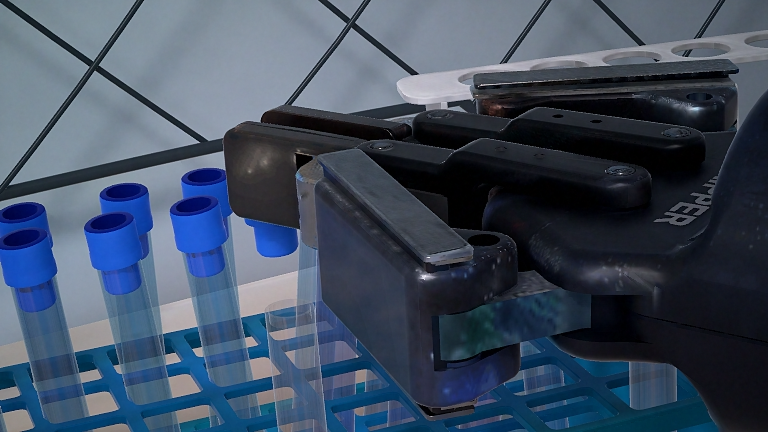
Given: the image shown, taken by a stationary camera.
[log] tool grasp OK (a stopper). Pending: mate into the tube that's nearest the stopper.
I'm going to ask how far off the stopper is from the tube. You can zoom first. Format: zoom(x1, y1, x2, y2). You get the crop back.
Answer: zoom(210, 220, 340, 350)
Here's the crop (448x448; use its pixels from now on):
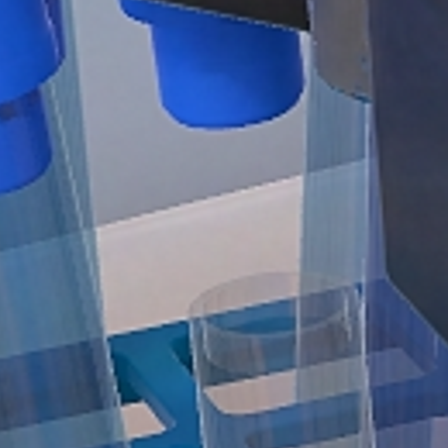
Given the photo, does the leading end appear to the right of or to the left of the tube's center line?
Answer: left
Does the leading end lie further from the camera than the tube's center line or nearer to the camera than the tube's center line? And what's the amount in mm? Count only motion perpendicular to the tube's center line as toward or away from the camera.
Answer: further, 6 mm
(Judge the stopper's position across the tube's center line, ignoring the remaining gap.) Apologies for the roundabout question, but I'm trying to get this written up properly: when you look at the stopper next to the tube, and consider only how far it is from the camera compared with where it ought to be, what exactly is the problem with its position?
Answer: It's too far from the camera
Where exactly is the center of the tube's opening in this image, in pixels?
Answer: (273, 305)
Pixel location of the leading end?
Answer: (235, 105)
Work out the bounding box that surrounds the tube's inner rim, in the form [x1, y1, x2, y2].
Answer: [201, 276, 346, 334]
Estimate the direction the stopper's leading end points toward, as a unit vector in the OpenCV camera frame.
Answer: [0.11, 0.93, 0.34]
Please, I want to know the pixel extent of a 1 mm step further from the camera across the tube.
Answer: 5.7
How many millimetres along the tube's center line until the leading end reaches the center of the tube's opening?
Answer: 13 mm
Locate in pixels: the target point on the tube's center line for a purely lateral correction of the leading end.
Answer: (256, 133)
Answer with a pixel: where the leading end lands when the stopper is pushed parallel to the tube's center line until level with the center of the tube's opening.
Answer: (252, 275)
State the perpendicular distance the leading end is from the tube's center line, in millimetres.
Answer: 6 mm
